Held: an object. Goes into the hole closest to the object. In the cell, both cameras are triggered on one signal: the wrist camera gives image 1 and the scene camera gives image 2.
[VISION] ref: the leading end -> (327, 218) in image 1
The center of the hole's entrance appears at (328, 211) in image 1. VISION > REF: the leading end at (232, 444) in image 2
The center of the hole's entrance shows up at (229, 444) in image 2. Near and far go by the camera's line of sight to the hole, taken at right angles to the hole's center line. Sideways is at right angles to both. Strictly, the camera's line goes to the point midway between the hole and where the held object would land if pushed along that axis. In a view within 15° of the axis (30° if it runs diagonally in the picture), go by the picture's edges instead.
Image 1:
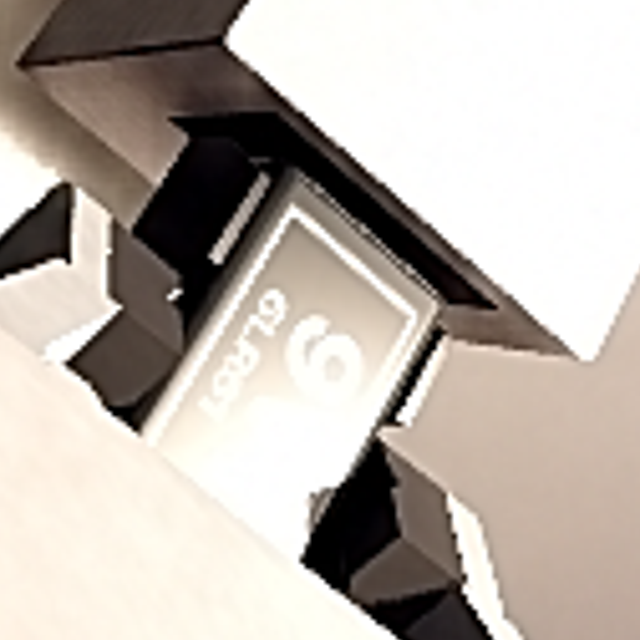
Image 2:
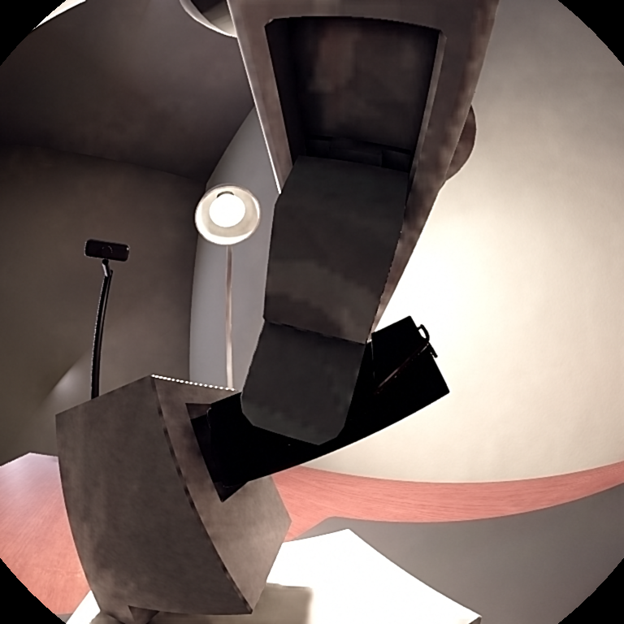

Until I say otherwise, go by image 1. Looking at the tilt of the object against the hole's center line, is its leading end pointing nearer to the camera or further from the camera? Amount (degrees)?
1 degree further
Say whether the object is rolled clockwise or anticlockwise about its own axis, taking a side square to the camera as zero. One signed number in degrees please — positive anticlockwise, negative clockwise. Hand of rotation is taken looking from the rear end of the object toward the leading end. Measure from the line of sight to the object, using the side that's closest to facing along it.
-29
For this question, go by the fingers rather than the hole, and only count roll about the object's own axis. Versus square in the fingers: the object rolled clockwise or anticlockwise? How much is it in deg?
2 degrees clockwise
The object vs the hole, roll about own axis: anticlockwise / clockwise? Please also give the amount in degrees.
2 degrees clockwise
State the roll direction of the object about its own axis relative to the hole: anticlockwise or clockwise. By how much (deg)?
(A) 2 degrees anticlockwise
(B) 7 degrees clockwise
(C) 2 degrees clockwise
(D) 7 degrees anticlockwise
C
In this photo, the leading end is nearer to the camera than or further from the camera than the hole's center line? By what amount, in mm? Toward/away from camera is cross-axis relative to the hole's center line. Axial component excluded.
0.4 mm further
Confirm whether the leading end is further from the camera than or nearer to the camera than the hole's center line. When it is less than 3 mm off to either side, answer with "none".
none
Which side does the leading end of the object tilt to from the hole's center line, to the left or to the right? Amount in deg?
1 degree left
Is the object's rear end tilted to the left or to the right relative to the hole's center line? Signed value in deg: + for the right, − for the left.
1
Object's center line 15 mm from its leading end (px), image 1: (255, 338)
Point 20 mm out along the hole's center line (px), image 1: (229, 373)
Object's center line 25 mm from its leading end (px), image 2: (315, 413)
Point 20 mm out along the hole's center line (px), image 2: (295, 421)
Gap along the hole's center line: 0.6 mm
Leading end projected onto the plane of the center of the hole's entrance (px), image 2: (230, 445)
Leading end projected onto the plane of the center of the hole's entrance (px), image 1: (330, 213)
